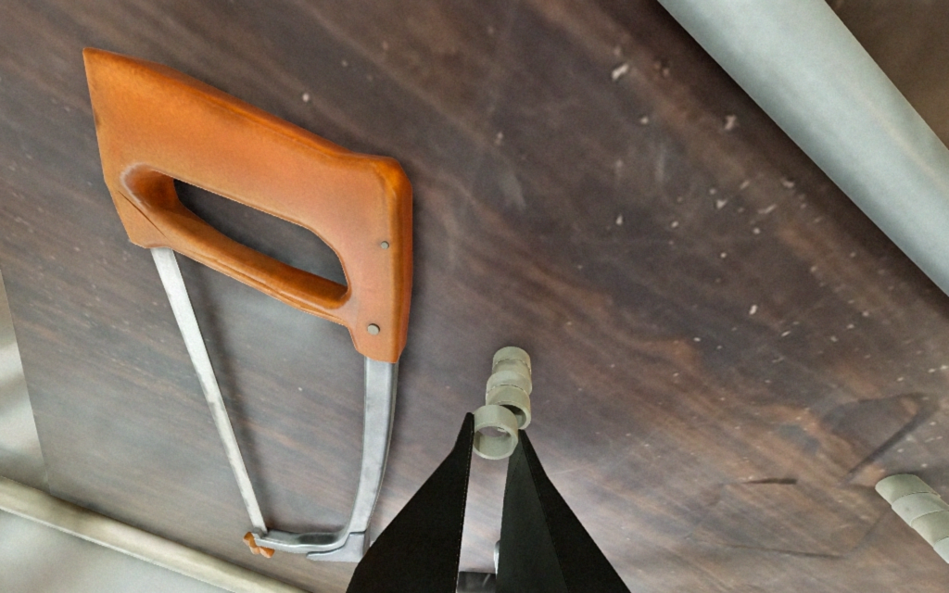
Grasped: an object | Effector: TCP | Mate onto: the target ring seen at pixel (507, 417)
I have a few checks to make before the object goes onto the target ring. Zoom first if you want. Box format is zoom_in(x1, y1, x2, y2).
zoom_in(400, 340, 550, 490)
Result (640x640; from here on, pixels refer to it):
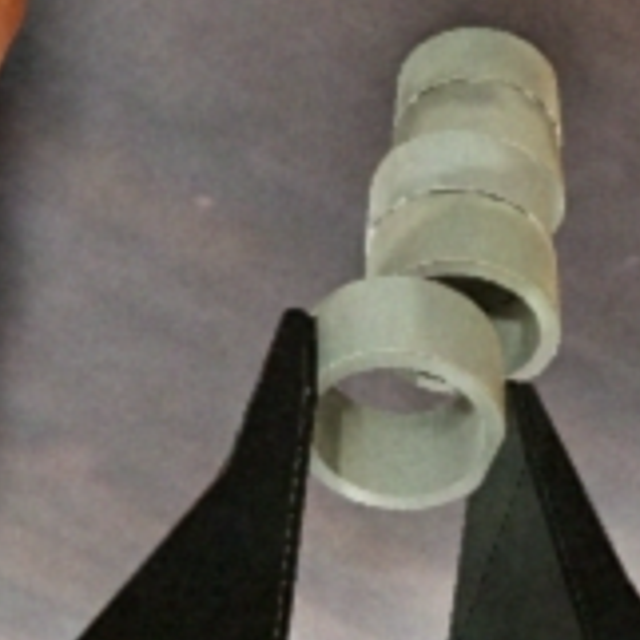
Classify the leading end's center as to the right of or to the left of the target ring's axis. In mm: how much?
left, 6.3 mm
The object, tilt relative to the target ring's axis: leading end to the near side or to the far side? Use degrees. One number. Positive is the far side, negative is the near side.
6
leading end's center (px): [399, 352]
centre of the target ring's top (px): [460, 331]
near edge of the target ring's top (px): [463, 260]
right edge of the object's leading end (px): [501, 359]
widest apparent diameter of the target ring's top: 199 px
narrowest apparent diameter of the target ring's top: 135 px
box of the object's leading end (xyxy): [299, 274, 500, 426]
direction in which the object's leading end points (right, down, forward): [0.09, -0.38, 0.92]
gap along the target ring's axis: 3.4 mm
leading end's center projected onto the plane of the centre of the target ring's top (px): [401, 326]
